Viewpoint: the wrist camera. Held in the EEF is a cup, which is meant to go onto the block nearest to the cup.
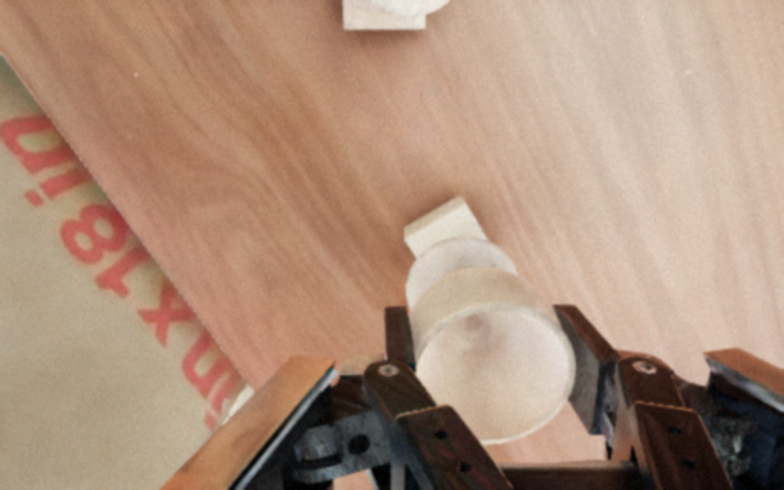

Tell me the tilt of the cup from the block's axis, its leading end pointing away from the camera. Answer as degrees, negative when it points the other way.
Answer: 0

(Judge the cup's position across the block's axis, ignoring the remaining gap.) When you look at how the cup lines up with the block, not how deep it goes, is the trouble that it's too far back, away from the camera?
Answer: Yes

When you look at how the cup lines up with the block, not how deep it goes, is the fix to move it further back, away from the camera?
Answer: No
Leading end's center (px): [461, 286]
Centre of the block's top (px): [451, 250]
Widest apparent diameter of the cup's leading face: 111 px
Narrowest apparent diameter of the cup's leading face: 98 px
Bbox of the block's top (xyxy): [402, 203, 499, 293]
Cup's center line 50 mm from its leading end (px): [487, 363]
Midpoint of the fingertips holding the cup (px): [476, 330]
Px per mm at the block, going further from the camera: 2.2
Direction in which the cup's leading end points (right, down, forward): [-0.03, -0.37, 0.93]
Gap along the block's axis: 24.8 mm
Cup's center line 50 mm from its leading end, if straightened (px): [482, 363]
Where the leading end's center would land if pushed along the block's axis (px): [453, 260]
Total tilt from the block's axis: 2 degrees
